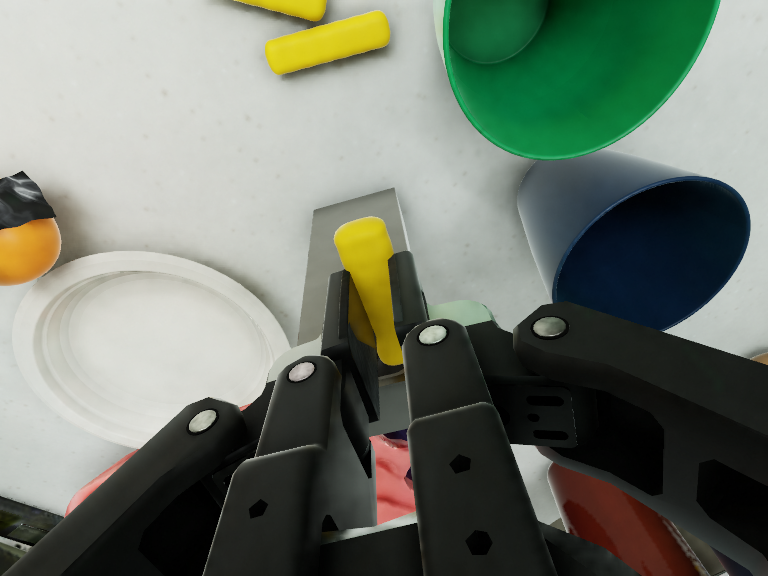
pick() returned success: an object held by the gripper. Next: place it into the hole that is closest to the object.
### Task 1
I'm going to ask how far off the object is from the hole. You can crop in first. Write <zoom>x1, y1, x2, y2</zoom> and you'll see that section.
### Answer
<zoom>300, 200, 500, 400</zoom>
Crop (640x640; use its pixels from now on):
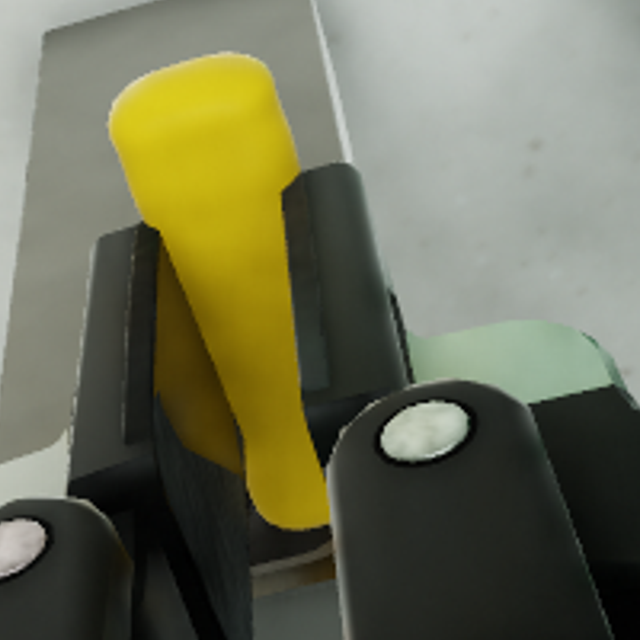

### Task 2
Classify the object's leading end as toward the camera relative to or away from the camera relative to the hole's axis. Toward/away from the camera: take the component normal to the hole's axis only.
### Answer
Toward

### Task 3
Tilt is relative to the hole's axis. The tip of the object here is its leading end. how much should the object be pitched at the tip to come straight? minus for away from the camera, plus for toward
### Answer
-6.3°

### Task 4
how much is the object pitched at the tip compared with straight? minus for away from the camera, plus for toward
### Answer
+6.3°
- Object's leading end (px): [333, 504]
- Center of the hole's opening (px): [266, 518]
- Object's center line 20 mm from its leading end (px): [273, 333]
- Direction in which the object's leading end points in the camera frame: [0.28, 0.82, 0.50]
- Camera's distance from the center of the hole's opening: 14.2 cm
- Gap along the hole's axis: 0.20 cm
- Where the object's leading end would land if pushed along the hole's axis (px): [338, 519]
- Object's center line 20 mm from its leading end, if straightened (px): [278, 347]
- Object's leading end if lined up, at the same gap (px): [260, 504]
